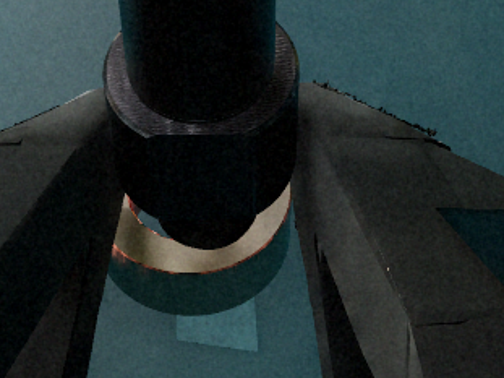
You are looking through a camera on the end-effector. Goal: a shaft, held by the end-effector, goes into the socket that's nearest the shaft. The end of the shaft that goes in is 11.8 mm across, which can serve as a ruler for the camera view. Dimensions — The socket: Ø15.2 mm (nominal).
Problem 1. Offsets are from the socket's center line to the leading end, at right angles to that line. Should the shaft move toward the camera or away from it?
away
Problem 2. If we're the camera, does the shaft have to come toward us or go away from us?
away from us
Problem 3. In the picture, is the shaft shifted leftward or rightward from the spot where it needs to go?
It's shifted rightward.
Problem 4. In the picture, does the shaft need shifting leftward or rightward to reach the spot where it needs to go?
It needs shifting leftward.
